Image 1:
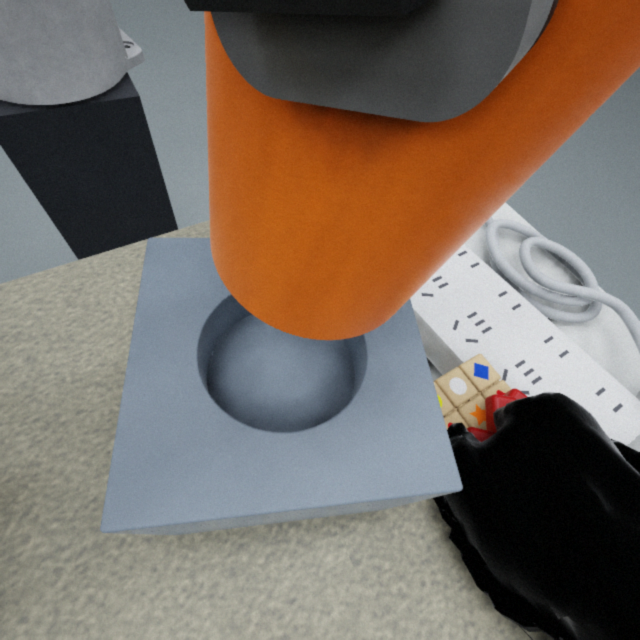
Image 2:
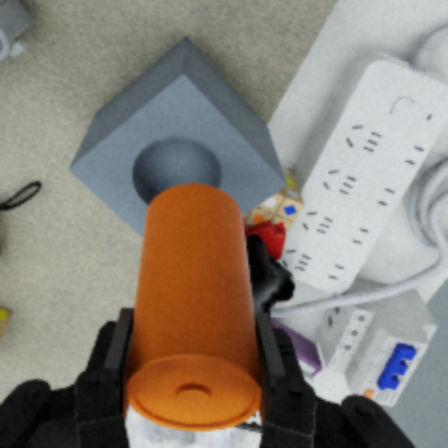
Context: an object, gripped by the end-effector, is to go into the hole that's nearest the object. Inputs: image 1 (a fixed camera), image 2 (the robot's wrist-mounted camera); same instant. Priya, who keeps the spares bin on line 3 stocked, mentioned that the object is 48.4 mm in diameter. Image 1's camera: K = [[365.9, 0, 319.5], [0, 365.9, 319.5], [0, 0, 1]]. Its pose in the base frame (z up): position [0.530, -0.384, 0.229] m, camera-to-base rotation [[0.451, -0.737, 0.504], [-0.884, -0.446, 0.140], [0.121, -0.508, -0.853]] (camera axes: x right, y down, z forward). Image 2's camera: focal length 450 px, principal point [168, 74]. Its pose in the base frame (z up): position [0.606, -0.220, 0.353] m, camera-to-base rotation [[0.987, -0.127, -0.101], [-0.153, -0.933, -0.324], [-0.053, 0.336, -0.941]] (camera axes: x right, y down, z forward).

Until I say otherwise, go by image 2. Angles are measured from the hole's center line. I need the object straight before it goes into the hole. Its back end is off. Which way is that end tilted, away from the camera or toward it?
Away from the camera.
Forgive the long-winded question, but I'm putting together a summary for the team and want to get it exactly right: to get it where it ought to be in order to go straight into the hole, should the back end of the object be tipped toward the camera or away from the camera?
Toward
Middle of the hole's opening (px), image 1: [284, 346]
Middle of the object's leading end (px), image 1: [316, 246]
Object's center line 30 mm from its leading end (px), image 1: [360, 139]
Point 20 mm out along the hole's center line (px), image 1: [287, 313]
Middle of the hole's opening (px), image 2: [177, 177]
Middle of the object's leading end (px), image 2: [193, 219]
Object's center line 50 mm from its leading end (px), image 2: [193, 313]
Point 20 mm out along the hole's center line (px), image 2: [175, 197]
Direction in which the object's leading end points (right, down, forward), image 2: [0.05, -0.48, 0.88]
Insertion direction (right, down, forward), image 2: [0.05, -0.34, 0.94]
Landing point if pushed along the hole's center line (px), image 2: [193, 177]
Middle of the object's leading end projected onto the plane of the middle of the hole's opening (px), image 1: [303, 325]
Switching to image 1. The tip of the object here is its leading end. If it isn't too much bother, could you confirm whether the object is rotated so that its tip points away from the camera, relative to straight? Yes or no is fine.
Yes
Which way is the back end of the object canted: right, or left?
It's canted right.
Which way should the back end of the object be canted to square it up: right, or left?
It should be canted left.
